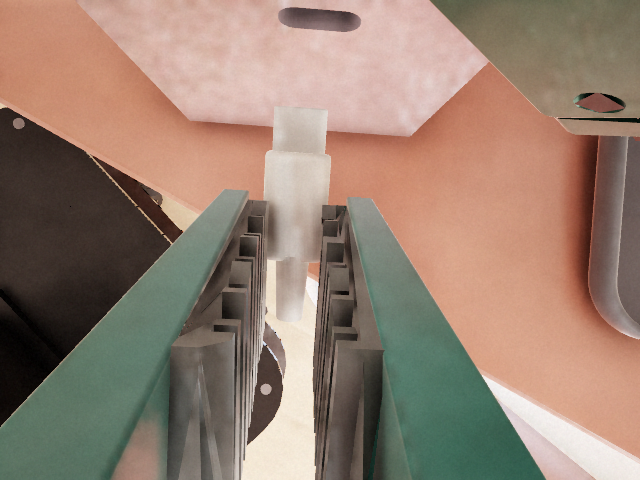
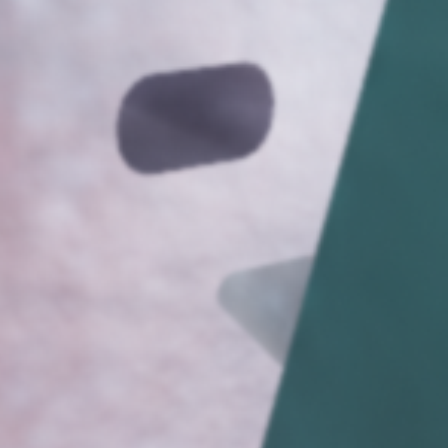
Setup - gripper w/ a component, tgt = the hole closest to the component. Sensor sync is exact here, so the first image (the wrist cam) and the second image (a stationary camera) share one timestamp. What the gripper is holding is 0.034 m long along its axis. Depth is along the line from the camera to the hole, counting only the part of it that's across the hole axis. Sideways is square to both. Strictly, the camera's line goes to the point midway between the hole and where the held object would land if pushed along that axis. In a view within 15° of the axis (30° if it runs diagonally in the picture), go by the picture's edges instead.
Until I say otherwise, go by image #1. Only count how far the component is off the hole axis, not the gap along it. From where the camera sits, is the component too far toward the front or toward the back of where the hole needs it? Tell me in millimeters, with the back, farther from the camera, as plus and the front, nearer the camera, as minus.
+6.3 mm
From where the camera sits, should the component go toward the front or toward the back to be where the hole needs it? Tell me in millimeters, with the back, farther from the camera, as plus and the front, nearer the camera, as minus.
-6.3 mm
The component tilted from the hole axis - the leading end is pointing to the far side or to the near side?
Near side
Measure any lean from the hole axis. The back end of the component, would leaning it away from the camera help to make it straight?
No
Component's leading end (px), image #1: [301, 107]
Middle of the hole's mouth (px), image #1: [319, 20]
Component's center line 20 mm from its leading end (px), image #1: [293, 234]
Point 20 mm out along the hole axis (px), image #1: [310, 161]
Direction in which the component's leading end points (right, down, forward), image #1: [0.07, -0.98, -0.21]
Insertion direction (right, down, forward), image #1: [0.07, -1.00, 0.00]
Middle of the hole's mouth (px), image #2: [197, 117]
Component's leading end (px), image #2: [276, 277]
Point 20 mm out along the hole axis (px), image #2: [430, 216]
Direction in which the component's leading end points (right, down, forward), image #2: [-0.43, -0.38, 0.82]
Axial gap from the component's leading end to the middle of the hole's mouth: 0.0108 m
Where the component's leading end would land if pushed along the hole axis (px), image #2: [171, 217]
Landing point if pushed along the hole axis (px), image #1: [305, 37]
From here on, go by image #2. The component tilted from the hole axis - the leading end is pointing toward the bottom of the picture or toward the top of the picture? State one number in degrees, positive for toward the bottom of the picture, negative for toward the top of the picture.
-10
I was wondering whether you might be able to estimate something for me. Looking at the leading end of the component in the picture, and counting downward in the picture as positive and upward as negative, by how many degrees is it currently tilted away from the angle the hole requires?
-10°
